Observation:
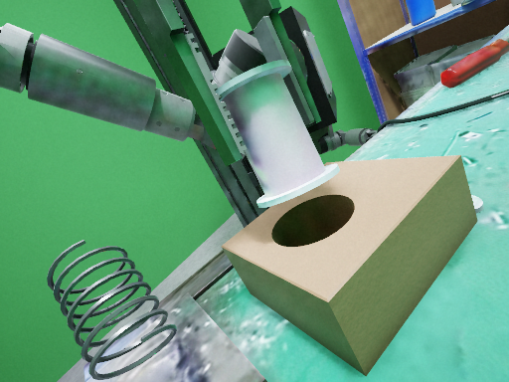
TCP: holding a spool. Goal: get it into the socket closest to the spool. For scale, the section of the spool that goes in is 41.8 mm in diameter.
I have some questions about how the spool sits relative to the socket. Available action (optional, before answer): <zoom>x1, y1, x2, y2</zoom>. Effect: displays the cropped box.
<zoom>150, 60, 450, 360</zoom>
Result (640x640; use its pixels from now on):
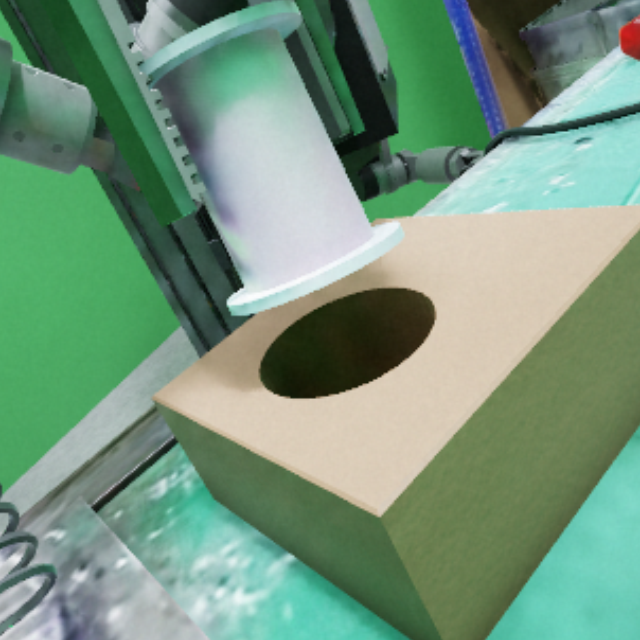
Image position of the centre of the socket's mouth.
(343, 338)
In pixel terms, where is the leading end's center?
(315, 273)
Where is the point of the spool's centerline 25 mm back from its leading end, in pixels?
(267, 171)
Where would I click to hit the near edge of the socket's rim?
(364, 384)
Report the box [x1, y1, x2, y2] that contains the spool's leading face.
[231, 232, 404, 315]
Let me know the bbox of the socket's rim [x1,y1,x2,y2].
[259, 287, 435, 398]
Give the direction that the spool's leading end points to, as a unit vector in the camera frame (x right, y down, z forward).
[0.44, 0.89, 0.09]
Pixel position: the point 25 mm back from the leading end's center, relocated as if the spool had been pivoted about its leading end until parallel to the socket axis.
(267, 173)
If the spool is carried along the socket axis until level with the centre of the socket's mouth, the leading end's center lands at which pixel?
(345, 336)
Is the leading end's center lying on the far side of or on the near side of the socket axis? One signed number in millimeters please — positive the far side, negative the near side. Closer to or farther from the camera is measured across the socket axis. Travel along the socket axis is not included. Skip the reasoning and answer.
0.2
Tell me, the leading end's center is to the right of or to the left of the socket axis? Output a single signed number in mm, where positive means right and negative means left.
0.6
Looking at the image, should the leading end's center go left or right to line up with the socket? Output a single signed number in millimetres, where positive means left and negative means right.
0.6
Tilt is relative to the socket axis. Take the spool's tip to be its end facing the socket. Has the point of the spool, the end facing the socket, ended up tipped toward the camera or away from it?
Toward the camera
